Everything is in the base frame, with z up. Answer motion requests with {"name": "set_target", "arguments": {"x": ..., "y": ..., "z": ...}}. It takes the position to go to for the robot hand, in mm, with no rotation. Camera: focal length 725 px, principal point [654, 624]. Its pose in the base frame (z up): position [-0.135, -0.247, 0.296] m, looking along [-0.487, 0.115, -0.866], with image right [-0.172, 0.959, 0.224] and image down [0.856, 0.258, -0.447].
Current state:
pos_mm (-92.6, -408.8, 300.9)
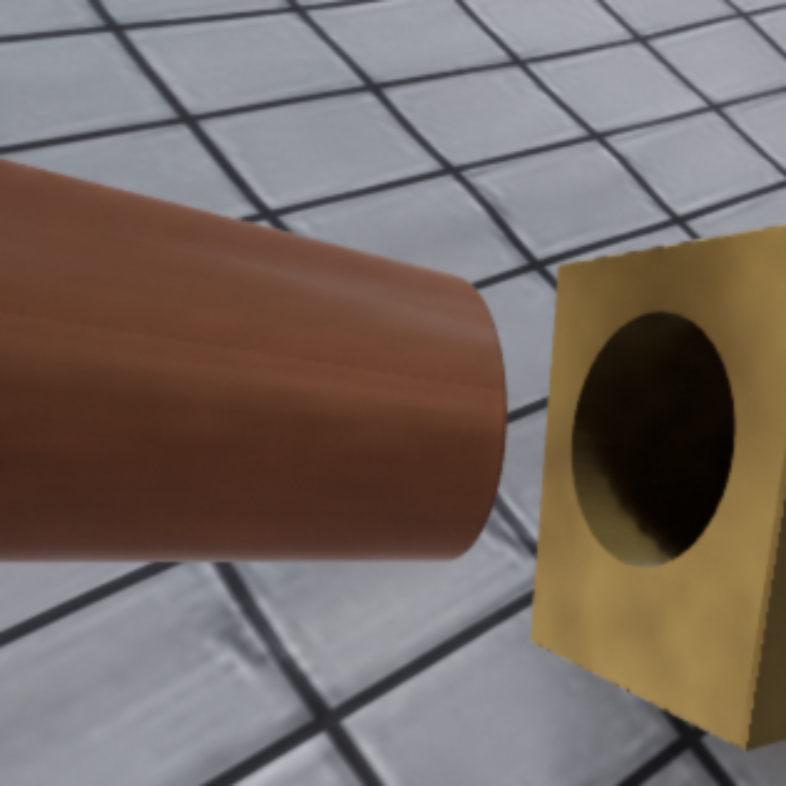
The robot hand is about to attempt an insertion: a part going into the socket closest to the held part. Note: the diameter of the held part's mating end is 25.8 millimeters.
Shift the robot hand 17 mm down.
{"name": "set_target", "arguments": {"x": -92.6, "y": -408.8, "z": 283.9}}
